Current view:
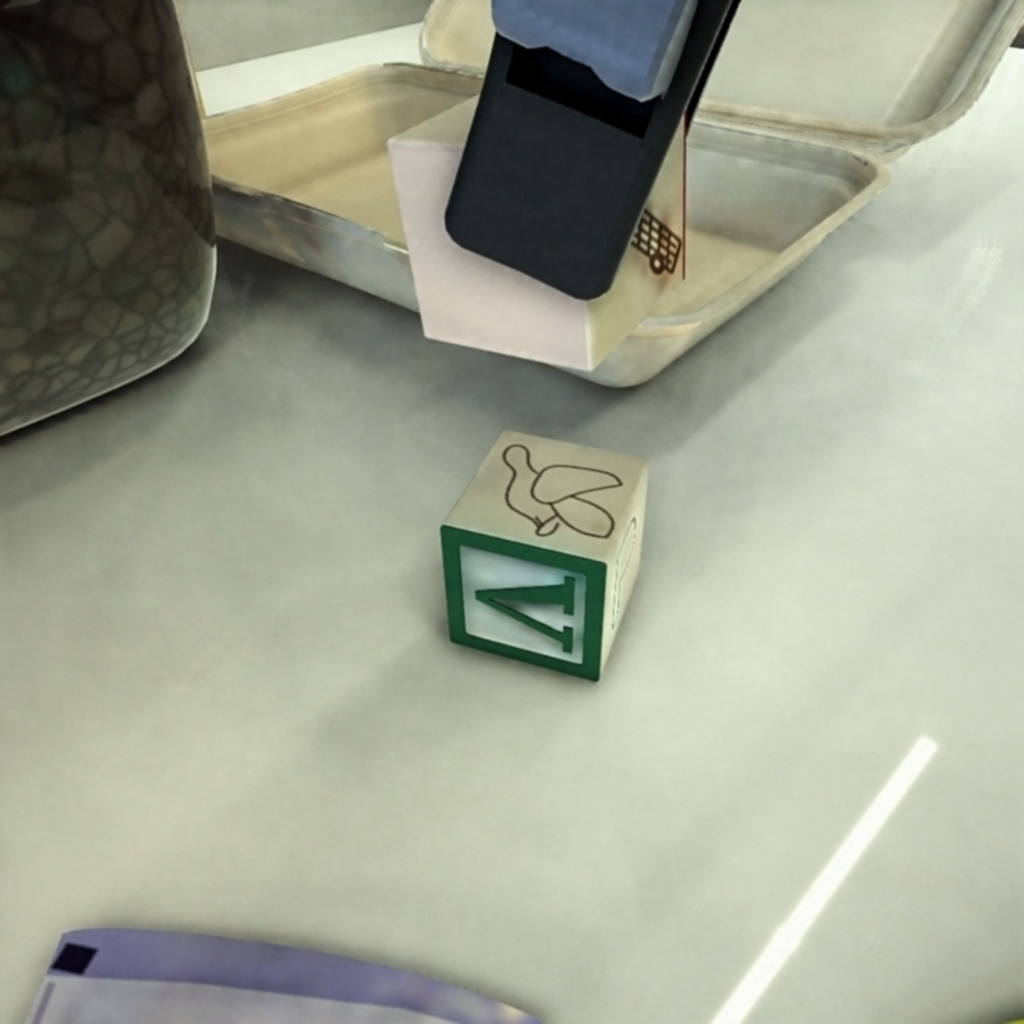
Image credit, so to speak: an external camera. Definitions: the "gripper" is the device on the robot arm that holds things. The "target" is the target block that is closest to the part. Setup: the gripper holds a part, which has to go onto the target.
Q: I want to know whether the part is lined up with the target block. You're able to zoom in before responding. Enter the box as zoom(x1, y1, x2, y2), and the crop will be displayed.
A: zoom(350, 220, 830, 700)
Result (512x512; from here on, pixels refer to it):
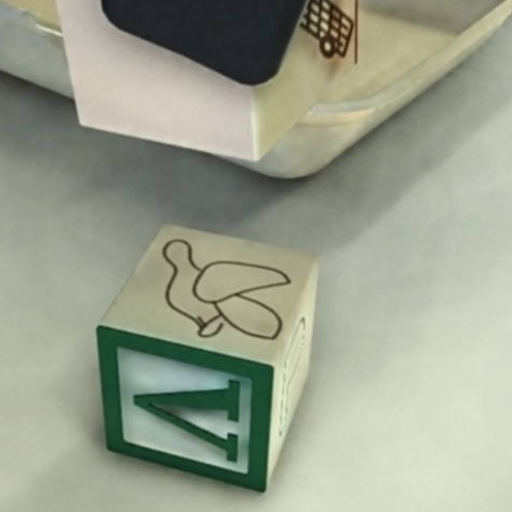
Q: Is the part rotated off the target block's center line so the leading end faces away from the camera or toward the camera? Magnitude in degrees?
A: 1° toward
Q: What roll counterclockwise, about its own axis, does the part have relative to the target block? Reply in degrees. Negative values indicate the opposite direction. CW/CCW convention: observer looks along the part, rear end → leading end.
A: -12
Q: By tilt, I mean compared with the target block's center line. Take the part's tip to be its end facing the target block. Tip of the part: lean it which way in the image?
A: Left
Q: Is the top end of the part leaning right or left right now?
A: Left
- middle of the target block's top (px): (213, 288)
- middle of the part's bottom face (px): (220, 95)
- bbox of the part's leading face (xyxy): [77, 41, 358, 164]
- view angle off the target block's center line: 52°
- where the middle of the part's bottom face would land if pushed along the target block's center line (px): (217, 288)
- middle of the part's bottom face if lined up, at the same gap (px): (215, 95)
